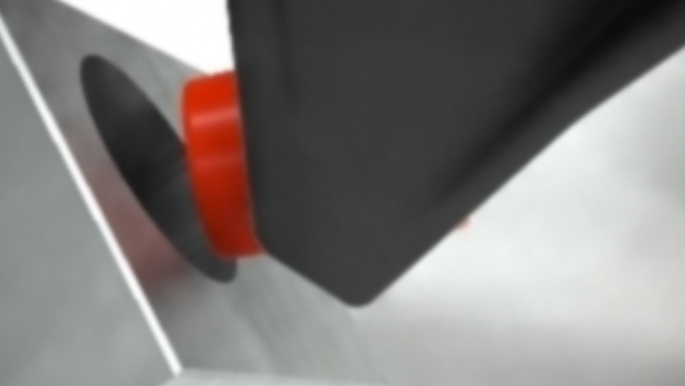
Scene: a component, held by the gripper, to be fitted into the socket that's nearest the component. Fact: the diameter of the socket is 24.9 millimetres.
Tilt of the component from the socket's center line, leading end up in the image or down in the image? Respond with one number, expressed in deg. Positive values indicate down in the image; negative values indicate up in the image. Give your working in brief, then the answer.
Leading end at (204, 170)
10 mm back along its center line: (310, 150)
If it were straight, that would be at (294, 113)
The difference has a component of 39.8 px down in the image
At about 10.94 px/mm, that's 39.8 / 10.94 = 3.6 mm
Its back end leans asin(3.6 / 10) = 21° that way, so its leading end points up in the image
Answer: -21

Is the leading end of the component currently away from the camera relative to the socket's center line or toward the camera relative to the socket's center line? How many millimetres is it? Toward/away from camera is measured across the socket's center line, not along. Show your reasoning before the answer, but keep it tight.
Leading end at (204, 170), socket at (160, 168)
Gap along the axis ≈ 3.7 mm
Pushed straight in, it lands at (171, 191)
Its miss has a component of 3.2 px toward the camera
Scale that way ≈ 2.8 px/mm
Offset = 3.2 / 2.8 = 1.1 mm
Answer: toward, 1.1 mm

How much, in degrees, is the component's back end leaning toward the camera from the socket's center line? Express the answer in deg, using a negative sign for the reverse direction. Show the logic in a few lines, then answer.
If it were straight, the component would be seen about 76° from end-on
It's seen about 81° from end-on
Its back end leans 81 - 76 = 5° away from the camera, so its leading end points toward the camera
Answer: -5
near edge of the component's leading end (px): (191, 182)
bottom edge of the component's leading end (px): (223, 259)
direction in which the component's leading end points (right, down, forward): [-0.98, 0.18, 0.11]
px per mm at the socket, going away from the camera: 2.8
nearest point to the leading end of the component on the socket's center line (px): (193, 147)
